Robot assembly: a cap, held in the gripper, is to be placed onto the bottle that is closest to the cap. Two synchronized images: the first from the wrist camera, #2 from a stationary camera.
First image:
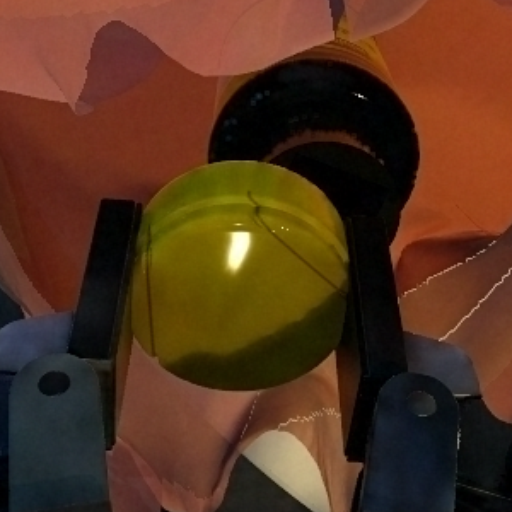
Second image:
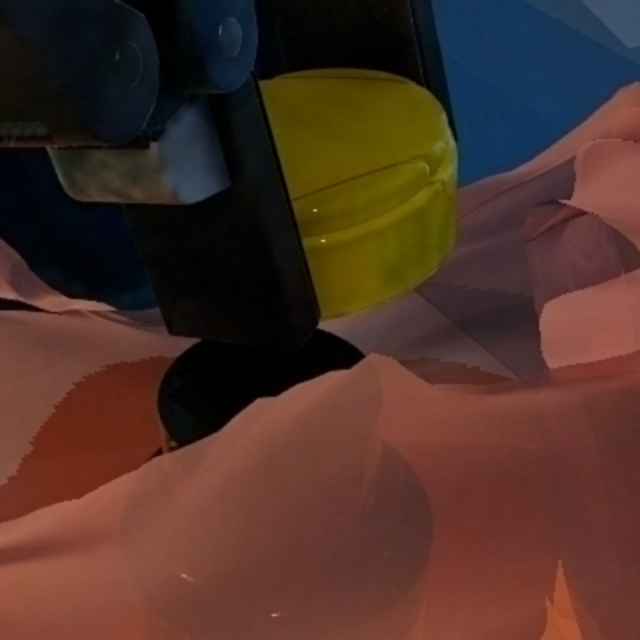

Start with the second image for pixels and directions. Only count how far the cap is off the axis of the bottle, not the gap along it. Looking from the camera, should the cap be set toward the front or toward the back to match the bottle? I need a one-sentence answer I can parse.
It should be set toward the front.

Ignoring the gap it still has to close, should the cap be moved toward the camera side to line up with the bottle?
Yes

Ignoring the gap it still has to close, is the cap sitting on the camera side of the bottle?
No

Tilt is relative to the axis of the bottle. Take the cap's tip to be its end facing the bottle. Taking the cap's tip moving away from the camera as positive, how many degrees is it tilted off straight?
-4°

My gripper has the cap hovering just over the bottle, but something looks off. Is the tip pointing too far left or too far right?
Too far right.

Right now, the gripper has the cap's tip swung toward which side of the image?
Right

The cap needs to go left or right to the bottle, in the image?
Left

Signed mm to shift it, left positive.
6.9 mm

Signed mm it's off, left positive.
-6.9 mm
